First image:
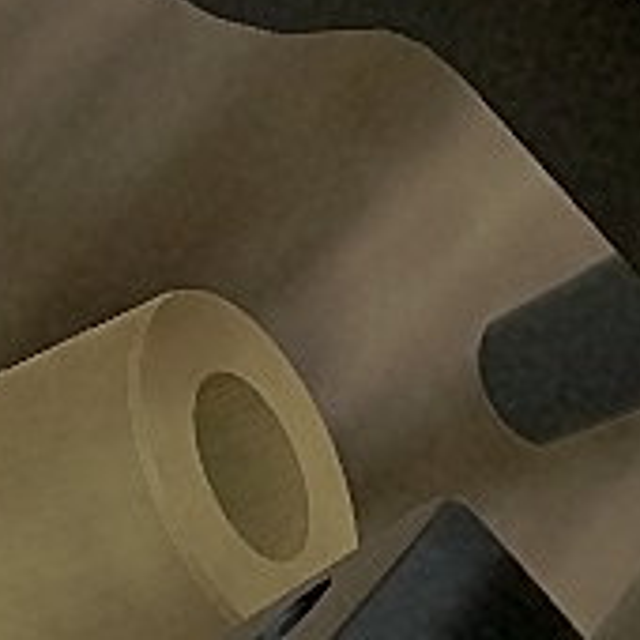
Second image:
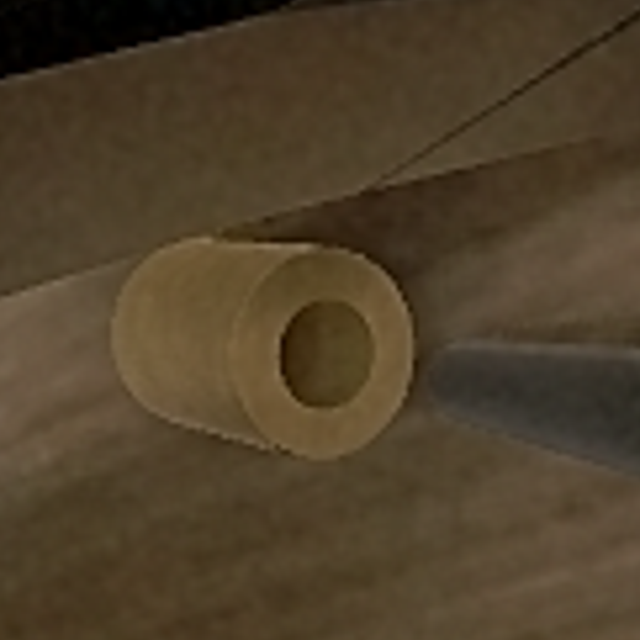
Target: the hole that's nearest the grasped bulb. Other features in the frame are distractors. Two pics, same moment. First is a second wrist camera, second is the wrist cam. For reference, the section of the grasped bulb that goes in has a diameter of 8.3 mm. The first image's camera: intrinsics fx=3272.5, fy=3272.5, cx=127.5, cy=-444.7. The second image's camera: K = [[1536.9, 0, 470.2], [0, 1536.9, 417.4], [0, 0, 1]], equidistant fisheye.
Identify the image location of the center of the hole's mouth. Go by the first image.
x=252, y=465

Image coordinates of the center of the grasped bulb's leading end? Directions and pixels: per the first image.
x=507, y=389

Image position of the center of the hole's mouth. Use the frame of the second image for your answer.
x=326, y=354

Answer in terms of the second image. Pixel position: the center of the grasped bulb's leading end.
x=457, y=379

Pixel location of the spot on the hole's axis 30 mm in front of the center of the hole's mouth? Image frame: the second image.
x=550, y=393

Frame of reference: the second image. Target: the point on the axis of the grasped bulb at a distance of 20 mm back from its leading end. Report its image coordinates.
x=610, y=404

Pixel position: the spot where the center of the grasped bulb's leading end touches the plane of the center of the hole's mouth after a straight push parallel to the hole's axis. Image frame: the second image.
x=379, y=365

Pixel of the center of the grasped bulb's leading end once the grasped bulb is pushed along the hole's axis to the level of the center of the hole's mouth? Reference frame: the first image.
x=310, y=476

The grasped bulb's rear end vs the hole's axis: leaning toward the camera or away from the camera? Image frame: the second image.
toward

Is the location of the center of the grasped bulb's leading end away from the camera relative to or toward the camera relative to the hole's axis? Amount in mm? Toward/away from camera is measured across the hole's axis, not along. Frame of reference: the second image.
away, 5 mm

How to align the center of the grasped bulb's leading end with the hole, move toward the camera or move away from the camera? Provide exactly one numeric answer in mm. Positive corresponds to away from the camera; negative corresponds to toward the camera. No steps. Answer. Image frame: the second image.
-5

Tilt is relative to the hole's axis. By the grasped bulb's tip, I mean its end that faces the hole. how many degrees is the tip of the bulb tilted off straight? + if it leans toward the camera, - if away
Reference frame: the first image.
-3°

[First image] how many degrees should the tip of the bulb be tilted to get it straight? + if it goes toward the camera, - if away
+3°
